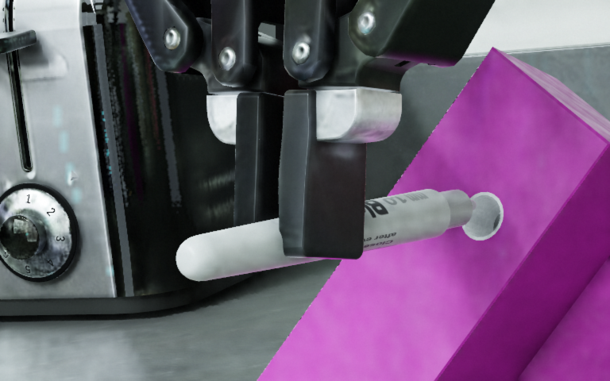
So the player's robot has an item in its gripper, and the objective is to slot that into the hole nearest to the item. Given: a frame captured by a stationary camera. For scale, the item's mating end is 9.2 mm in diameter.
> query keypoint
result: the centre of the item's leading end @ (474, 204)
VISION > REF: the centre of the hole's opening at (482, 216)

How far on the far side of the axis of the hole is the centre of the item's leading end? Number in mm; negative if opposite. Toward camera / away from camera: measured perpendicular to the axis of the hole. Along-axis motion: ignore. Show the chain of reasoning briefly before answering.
Leading end at (474, 204), hole at (482, 216)
Gap along the axis ≈ 10.9 mm
Pushed straight in, it lands at (496, 213)
Its miss has a component of 12.8 px closer to the camera
Scale that way ≈ 3.23 px/mm
Offset = 12.8 / 3.23 = 4.0 mm
So: -4.0
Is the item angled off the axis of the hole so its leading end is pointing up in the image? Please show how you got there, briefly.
Leading end at (474, 204)
50 mm back along its center line: (346, 229)
If it were straight, that would be at (359, 162)
The difference has a component of 67.3 px down in the image
At about 4.3 px/mm, that's 67.3 / 4.3 = 15.7 mm
Its rear end leans asin(15.7 / 50) = 18° that way, so its leading end points up in the image
So: Yes
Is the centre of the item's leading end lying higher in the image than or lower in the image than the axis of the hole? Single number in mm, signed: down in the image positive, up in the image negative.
-2.0
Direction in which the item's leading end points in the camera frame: [0.66, -0.11, 0.74]
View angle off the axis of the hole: 34°
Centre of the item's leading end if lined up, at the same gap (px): (459, 207)
